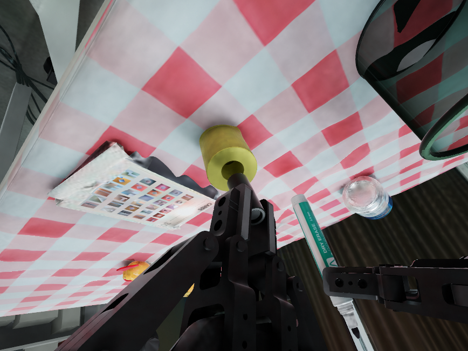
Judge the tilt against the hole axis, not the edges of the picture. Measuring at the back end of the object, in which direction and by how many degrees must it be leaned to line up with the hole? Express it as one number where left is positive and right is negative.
+2°

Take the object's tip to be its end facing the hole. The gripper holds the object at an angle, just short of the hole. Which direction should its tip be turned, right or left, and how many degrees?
Right, 2 degrees

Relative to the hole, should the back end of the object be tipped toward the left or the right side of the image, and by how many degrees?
Toward the left side, 2 degrees

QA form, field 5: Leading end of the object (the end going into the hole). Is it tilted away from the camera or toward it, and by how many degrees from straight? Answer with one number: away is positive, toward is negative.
5°

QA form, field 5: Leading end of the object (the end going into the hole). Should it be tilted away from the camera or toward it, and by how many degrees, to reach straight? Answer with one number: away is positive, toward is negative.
-5°
